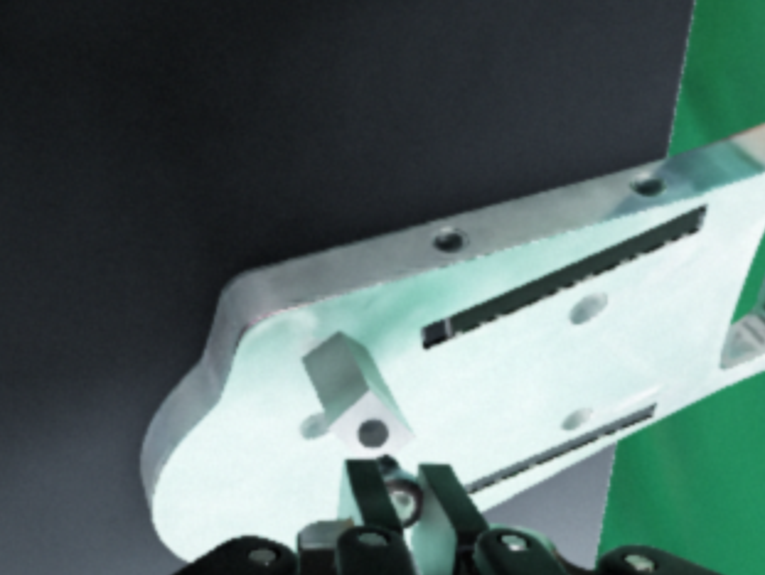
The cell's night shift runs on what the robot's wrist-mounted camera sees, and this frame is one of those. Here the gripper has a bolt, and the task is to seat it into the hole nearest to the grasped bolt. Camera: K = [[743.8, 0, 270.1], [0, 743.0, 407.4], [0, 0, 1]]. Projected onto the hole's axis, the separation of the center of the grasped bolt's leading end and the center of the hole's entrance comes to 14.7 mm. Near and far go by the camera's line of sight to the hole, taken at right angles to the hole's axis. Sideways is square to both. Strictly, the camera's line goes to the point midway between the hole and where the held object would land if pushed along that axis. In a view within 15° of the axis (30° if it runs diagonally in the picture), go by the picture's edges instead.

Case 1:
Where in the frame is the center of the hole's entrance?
(372, 433)
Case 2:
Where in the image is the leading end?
(385, 469)
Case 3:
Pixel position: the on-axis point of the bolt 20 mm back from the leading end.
(397, 499)
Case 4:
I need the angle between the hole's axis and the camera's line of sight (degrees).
18.7°
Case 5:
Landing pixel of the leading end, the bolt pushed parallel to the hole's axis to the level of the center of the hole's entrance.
(377, 450)
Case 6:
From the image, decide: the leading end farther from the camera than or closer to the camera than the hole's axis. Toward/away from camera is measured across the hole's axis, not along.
Farther
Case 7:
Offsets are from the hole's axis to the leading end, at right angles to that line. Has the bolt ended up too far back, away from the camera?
Yes
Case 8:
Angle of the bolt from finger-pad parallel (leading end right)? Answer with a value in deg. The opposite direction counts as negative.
2.2
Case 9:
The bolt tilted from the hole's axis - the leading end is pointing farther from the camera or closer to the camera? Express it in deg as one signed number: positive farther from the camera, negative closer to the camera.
0.9
